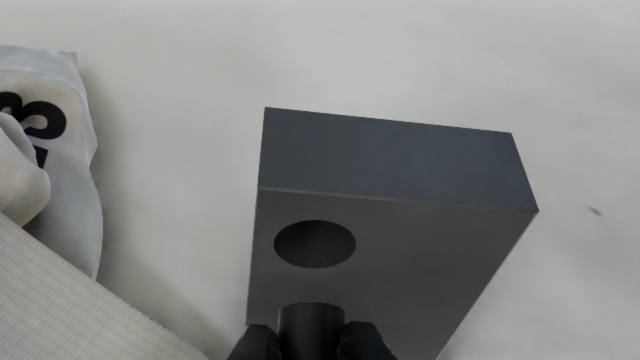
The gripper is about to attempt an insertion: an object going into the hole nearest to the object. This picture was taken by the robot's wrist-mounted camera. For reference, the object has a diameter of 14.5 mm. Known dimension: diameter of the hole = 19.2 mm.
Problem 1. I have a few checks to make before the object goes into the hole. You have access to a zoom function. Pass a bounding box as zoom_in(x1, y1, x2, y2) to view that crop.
zoom_in(200, 140, 420, 360)
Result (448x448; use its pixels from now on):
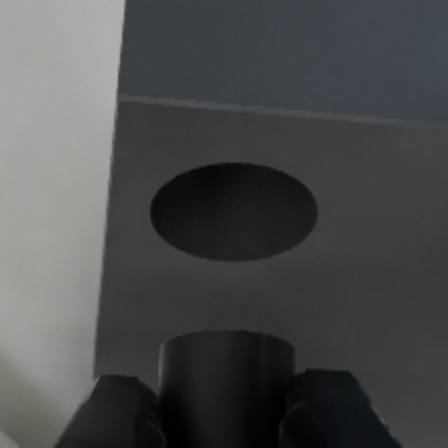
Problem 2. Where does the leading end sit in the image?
[228, 348]
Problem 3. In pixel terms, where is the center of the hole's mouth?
[234, 215]
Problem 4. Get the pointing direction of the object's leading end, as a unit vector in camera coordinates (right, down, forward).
[0.01, -0.88, 0.48]
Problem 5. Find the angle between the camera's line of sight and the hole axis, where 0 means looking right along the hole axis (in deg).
54.3
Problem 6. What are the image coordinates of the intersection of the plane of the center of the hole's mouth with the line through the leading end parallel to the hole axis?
[228, 228]
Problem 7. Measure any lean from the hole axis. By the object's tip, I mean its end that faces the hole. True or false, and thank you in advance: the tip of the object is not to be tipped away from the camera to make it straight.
False
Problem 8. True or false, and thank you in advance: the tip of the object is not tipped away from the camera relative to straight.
True
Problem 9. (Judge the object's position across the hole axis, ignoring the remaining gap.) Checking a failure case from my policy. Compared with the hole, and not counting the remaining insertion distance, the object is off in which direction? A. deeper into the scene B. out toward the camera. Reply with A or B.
A
